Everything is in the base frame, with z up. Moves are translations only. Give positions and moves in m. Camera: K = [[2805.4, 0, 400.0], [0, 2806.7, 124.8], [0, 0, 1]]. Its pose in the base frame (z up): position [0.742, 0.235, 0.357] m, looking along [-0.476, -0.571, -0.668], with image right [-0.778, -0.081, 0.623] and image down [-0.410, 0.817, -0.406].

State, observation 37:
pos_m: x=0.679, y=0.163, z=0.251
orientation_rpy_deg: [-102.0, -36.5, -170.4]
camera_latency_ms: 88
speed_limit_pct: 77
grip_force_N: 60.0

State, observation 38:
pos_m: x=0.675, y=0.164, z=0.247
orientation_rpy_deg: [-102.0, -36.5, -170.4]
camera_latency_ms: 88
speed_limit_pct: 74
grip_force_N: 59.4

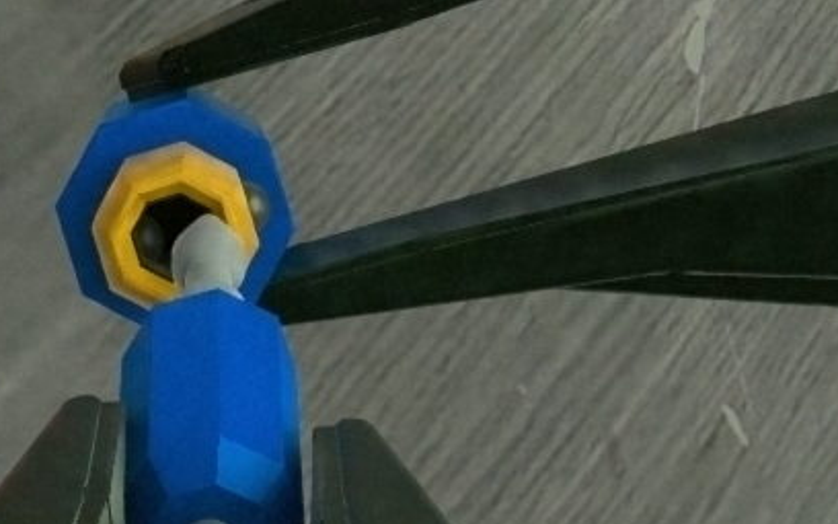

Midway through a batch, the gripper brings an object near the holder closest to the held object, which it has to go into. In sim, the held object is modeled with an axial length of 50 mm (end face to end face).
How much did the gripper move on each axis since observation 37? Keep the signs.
x=-0.004, y=0.001, z=-0.004
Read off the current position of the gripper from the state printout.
x=0.675, y=0.164, z=0.247
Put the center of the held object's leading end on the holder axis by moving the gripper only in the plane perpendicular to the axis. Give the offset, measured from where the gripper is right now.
x=0.000, y=0.003, z=-0.003
